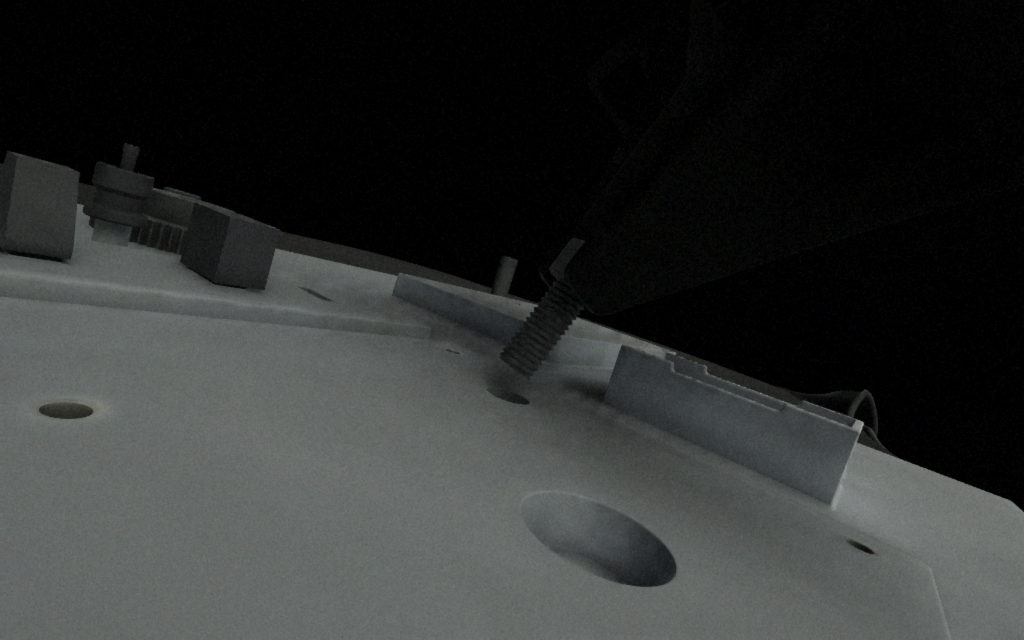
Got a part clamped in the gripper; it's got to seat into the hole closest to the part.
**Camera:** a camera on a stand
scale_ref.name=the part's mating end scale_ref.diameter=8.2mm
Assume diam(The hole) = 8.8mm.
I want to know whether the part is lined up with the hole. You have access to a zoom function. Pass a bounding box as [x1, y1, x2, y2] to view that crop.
[440, 240, 640, 440]
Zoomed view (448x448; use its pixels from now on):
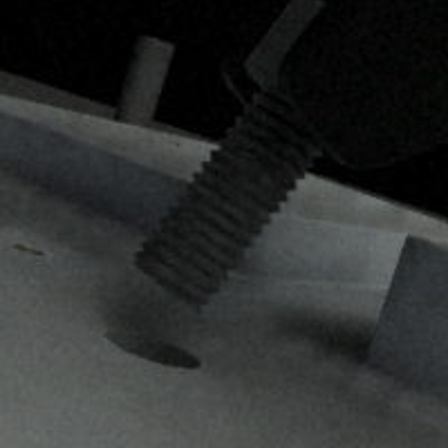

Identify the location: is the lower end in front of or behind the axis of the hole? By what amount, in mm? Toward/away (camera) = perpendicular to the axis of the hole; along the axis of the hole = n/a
0.0 mm
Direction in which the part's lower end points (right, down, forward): [-0.60, 0.80, -0.01]
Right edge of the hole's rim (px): (199,363)
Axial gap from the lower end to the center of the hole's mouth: 5.7 mm

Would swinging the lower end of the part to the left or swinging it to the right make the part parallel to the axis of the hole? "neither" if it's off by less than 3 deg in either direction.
Right
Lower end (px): (165,286)
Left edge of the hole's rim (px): (105,332)

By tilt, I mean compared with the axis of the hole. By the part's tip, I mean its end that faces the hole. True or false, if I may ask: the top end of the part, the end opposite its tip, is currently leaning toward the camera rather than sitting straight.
False

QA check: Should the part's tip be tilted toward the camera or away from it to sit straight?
The tip should be tilted 7° away from the camera.
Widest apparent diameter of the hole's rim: 99 px
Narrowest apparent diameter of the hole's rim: 23 px
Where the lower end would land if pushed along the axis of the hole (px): (146,345)
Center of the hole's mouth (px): (152,347)
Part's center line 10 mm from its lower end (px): (233,197)
